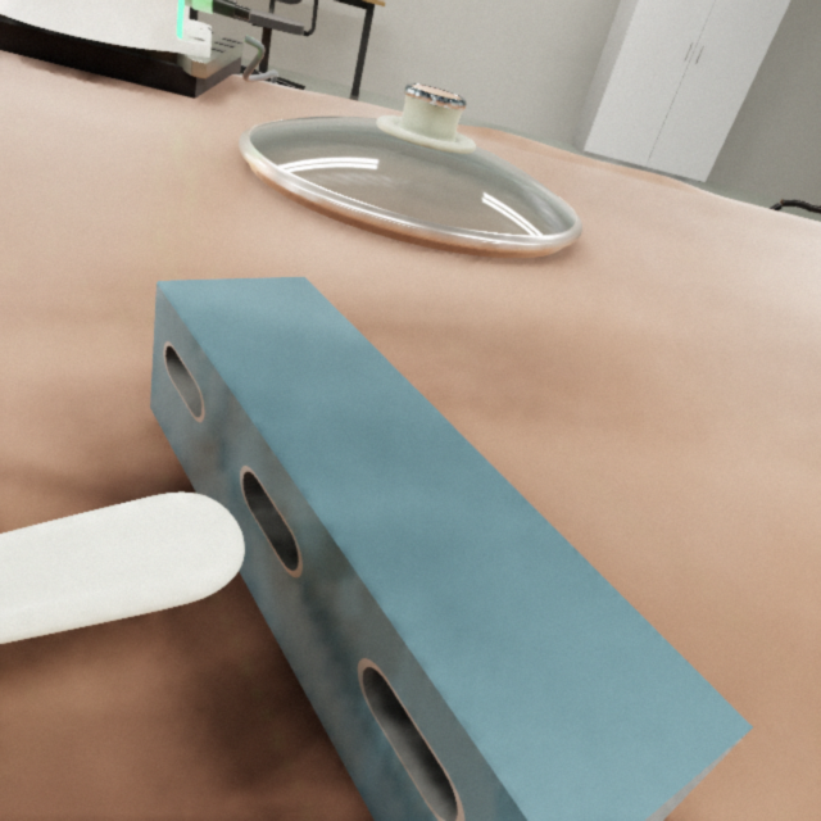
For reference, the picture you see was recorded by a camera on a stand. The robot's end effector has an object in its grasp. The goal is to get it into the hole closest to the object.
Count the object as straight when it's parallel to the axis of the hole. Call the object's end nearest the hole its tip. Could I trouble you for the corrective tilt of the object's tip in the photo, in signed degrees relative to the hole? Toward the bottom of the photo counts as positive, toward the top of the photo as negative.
-2°
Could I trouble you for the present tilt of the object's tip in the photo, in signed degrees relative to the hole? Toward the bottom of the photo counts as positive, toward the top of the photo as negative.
+2°
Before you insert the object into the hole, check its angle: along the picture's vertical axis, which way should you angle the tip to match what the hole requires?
Up
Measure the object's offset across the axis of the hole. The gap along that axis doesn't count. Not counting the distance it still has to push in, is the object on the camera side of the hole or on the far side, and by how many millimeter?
On the camera side, 4.8 mm.
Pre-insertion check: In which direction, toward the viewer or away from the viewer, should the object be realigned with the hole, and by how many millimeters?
Away from the viewer, 4.8 mm
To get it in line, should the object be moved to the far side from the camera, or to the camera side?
To the far side from the camera, 4.8 mm.
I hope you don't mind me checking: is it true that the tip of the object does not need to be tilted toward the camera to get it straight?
Yes
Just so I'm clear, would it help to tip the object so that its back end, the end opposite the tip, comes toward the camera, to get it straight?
Yes
